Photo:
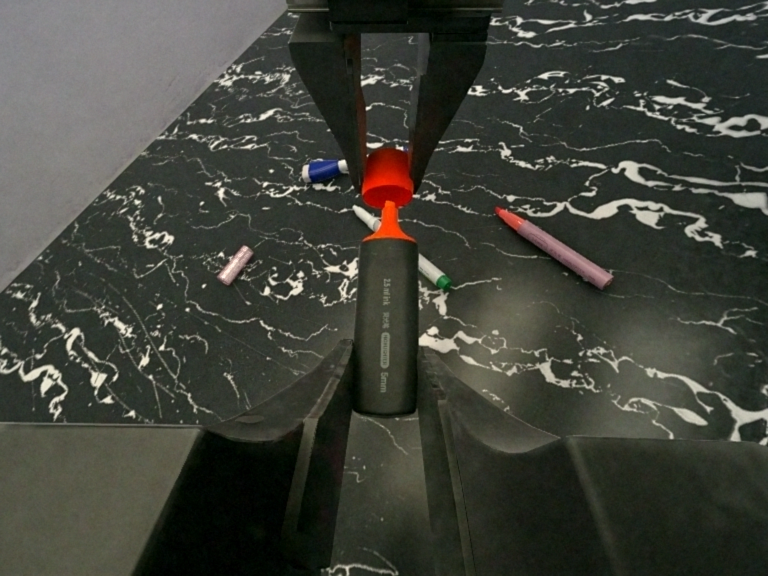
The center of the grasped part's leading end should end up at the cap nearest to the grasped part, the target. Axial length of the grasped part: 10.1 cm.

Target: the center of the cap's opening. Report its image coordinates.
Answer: (387, 197)

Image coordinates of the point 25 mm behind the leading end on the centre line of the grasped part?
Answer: (388, 243)

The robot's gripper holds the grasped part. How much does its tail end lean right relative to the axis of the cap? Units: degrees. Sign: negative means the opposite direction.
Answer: -1

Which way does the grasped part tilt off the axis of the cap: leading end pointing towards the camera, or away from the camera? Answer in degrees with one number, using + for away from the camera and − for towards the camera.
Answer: -7

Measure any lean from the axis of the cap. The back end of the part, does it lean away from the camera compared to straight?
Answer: Yes

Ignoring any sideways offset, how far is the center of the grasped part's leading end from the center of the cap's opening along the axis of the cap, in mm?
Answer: 11 mm

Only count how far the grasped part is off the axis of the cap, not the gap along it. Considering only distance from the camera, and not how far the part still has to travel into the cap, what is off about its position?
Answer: It is too close to the camera

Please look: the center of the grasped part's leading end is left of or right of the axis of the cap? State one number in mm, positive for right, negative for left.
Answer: 1

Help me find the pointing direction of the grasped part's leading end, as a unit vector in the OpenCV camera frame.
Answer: [0.03, -0.90, 0.44]

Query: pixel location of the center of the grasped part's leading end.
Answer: (390, 200)

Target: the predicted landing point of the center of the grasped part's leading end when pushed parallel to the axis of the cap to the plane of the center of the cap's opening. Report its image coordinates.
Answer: (390, 185)
